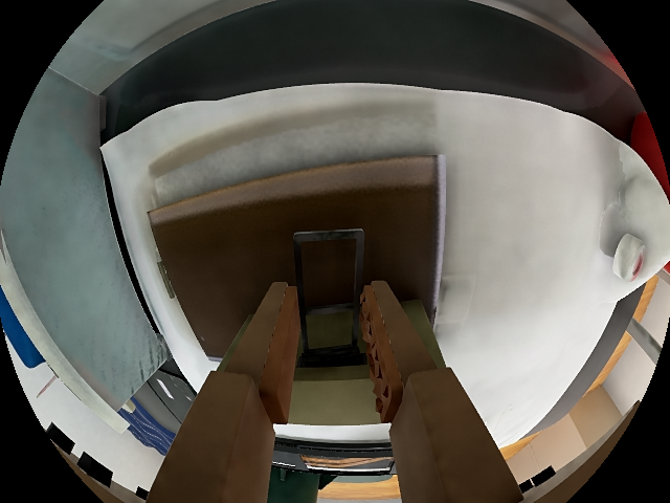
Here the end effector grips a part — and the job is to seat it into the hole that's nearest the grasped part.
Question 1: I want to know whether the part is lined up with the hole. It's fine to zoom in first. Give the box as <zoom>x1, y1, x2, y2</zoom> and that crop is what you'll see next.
<zoom>200, 200, 430, 430</zoom>
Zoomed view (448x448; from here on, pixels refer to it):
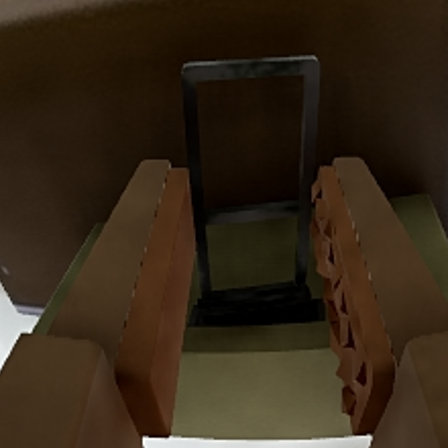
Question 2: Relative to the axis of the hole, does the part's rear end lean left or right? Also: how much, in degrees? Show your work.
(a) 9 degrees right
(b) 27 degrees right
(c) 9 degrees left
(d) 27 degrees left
Leading end at (254, 305)
30 mm back along its center line: (252, 151)
If it were straight, that would be at (216, 151)
The difference has a component of 35.3 px right
At about 7.42 px/mm, that's 35.3 / 7.42 = 4.8 mm
Its rear end leans asin(4.8 / 30) = 9° that way, so its leading end points left
Final answer: a
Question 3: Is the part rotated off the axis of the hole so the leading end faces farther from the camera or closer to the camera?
farther
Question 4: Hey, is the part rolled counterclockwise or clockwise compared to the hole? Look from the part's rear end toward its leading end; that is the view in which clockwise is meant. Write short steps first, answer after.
Across its leading end, its midline runs from (198, 311) to (308, 297)
Matched to the hole, that would run from (199, 300) to (310, 307)
So it's rolled about 15° counterclockwise
Final answer: counterclockwise
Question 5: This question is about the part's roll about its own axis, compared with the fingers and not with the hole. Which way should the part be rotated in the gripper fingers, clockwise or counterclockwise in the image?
Clockwise
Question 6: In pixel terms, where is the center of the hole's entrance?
(255, 314)
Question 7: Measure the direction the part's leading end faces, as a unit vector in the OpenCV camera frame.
[0.00, 0.92, 0.39]
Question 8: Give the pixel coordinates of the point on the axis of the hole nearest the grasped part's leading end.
(253, 304)
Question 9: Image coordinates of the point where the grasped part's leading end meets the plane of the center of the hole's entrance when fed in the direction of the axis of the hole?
(256, 314)
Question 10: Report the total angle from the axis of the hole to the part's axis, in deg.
10 degrees
